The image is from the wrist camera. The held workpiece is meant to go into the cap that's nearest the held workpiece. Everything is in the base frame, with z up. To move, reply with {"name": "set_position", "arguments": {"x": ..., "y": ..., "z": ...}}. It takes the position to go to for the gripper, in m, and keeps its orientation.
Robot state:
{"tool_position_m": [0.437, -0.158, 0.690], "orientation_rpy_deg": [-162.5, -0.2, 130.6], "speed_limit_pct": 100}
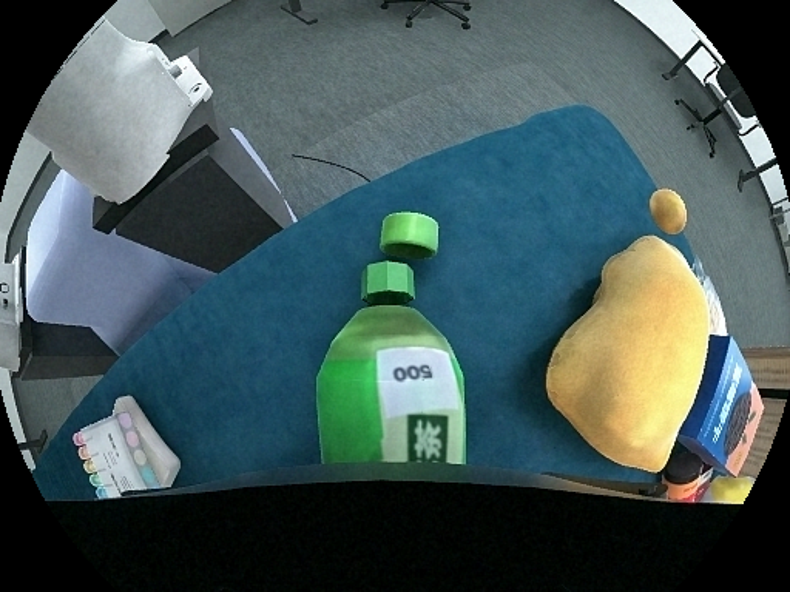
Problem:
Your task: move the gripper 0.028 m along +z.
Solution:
{"name": "set_position", "arguments": {"x": 0.437, "y": -0.158, "z": 0.718}}
